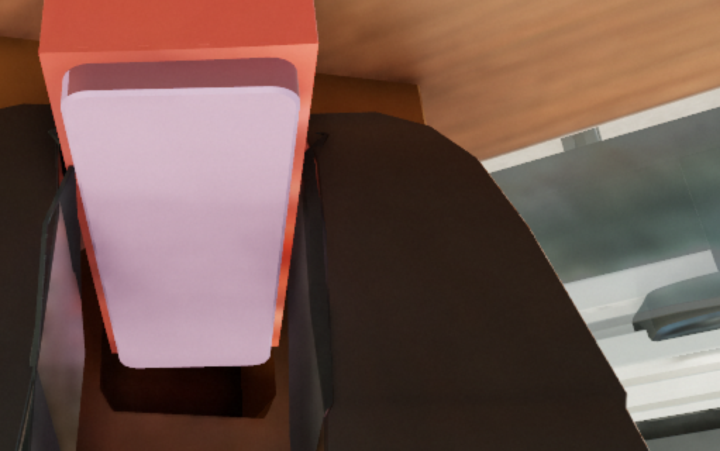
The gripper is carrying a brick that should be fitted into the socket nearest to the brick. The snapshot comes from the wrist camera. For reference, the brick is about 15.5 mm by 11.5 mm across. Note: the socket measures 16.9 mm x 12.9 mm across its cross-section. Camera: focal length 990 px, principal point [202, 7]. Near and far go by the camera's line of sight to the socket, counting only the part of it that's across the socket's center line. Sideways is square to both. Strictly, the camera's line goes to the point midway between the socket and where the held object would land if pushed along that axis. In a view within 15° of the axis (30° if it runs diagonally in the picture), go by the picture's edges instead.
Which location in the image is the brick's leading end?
[194, 310]
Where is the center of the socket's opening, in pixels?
[189, 345]
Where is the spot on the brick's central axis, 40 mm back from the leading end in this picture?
[182, 73]
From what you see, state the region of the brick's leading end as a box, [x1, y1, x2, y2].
[112, 252, 277, 373]
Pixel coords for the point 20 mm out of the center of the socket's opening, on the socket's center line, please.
[240, 258]
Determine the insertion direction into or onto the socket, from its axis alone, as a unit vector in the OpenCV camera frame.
[-0.22, 0.61, 0.76]
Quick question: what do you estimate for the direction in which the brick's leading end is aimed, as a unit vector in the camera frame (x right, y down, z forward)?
[0.01, 0.62, 0.79]
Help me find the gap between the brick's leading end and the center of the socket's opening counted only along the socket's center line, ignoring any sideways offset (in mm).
3 mm
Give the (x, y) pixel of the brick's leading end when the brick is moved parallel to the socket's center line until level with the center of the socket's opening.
[187, 322]
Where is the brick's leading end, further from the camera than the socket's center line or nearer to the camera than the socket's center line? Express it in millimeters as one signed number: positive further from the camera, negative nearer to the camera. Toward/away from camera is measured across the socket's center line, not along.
2
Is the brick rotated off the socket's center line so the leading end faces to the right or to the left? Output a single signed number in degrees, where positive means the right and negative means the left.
11
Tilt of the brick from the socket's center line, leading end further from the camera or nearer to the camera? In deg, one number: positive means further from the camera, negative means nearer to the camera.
7
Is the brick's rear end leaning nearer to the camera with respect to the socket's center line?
Yes
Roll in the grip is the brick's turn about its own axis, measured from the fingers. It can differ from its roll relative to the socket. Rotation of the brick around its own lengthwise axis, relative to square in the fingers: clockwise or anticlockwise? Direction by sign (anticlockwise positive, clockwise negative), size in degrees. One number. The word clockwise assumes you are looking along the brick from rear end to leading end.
1
